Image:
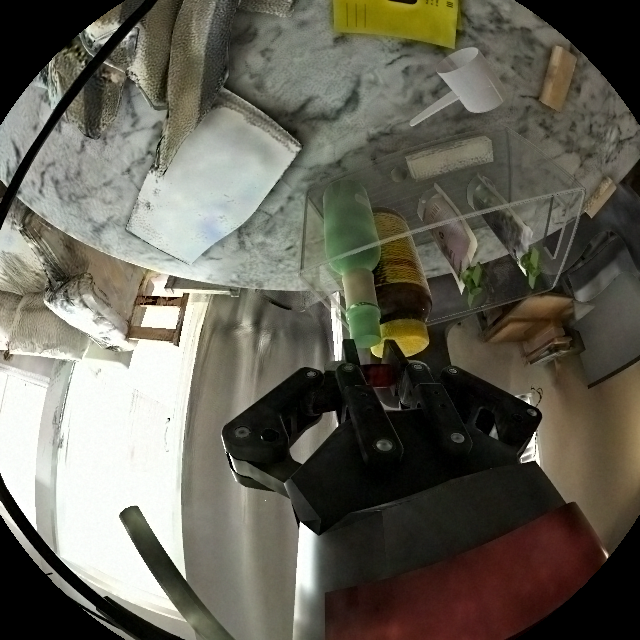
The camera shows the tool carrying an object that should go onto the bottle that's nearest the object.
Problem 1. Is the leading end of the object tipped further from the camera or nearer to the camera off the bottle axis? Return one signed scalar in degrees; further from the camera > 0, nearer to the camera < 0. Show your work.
If it were straight, the object would be seen about 70° from end-on
It's seen about 85° from end-on
Its rear end leans 85 - 70 = 15° further from the camera, so its leading end points nearer to the camera
=> -15
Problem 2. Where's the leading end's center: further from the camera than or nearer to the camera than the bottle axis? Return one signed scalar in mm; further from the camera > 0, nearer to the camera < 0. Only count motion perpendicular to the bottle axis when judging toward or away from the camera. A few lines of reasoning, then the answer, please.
Leading end at (371,365), bottle at (366,341)
Gap along the axis ≈ 23.5 mm
Pushed straight on, it lands at (367,331)
Its miss has a component of 9.9 px nearer to the camera
Scale that way ≈ 0.66 px/mm
Offset = 9.9 / 0.66 = 15.0 mm
=> -15.0
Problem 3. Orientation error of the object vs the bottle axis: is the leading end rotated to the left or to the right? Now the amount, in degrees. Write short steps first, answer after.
Leading end at (371,365)
10 mm back along its center line: (372,382)
If it were straight, that would be at (373,381)
The difference has a component of 1.2 px to the left
At about 1.68 px/mm, that's 1.2 / 1.68 = 0.7 mm
Its rear end leans asin(0.7 / 10) = 4° that way, so its leading end points to the right
=> 4 degrees right
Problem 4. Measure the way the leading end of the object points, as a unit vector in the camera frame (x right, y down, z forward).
[0.00, -0.96, 0.27]
